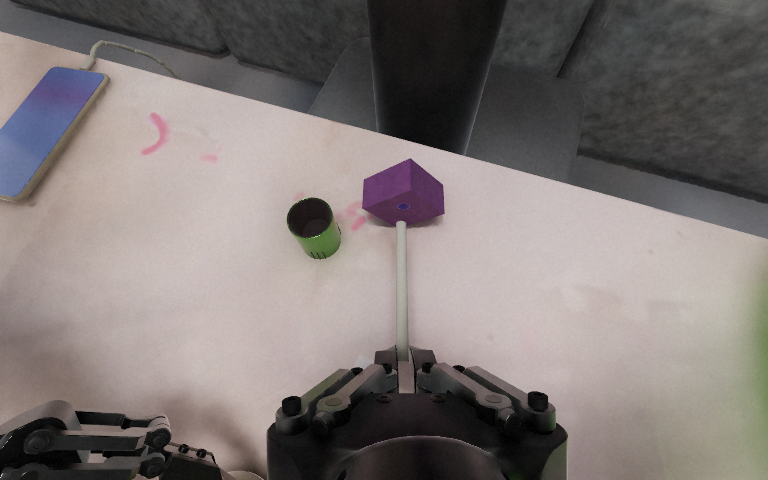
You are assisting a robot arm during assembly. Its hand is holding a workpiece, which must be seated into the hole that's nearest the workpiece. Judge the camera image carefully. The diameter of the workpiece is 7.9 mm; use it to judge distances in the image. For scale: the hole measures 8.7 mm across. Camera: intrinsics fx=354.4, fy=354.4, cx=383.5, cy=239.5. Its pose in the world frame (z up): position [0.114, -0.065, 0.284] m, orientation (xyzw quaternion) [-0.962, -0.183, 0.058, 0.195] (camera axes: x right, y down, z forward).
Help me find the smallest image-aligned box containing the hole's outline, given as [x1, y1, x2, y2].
[397, 203, 409, 209]

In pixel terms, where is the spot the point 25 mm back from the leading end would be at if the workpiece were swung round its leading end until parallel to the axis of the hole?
(400, 253)

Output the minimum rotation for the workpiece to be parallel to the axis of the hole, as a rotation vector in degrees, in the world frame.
[9, 3, -1]

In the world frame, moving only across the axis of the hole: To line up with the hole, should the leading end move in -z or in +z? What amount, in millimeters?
3.2 mm +z

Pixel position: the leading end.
(401, 223)

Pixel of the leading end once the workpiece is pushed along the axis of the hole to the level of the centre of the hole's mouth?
(401, 208)

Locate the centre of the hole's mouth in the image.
(403, 206)

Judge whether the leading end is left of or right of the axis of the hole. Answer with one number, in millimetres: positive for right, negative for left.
-1.9

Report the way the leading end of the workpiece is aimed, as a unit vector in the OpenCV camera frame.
[0.02, -0.84, 0.54]

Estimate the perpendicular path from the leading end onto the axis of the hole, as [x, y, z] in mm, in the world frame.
[1.7, 0.6, 3.2]

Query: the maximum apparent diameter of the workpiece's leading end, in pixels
10

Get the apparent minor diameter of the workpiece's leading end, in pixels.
6

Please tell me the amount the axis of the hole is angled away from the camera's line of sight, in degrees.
61

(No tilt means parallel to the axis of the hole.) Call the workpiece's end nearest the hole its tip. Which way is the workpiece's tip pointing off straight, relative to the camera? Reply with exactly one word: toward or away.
away

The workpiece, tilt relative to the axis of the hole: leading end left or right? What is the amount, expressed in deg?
1 degree left

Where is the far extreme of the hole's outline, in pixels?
(403, 209)

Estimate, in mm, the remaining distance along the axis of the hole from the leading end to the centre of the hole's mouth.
12.9 mm
